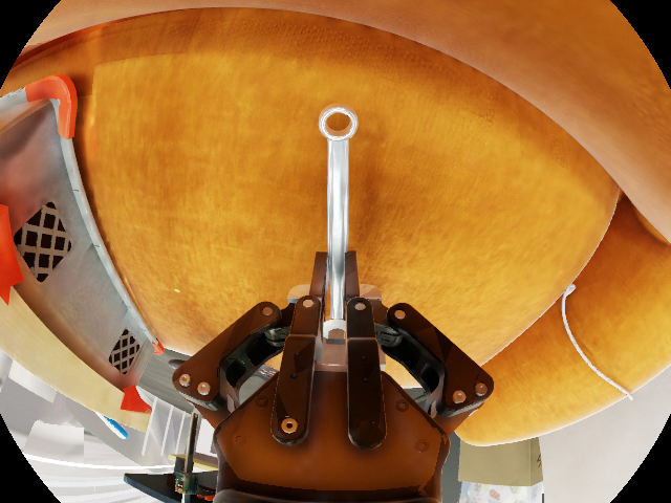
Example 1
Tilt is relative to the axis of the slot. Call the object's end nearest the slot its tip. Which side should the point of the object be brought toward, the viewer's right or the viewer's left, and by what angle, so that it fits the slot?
The viewer's right, 2°

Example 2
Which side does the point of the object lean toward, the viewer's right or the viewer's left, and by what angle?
The viewer's left, 2°

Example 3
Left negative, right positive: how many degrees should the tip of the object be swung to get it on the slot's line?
2°

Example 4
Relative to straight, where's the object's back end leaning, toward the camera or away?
It's leaning away from the camera.

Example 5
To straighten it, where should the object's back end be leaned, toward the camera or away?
It should be leaned toward the camera.

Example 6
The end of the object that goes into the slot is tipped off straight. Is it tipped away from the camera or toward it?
toward

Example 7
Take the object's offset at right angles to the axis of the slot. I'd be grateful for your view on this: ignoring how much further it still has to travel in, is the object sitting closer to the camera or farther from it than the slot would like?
closer

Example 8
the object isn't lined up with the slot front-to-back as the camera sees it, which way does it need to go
back, away from the camera

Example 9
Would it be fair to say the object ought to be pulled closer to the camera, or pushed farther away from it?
pushed

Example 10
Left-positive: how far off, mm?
4 mm

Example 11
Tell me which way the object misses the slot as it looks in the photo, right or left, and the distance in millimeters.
Left, 4 millimeters

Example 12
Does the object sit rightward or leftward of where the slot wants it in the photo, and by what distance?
Leftward, 4 mm
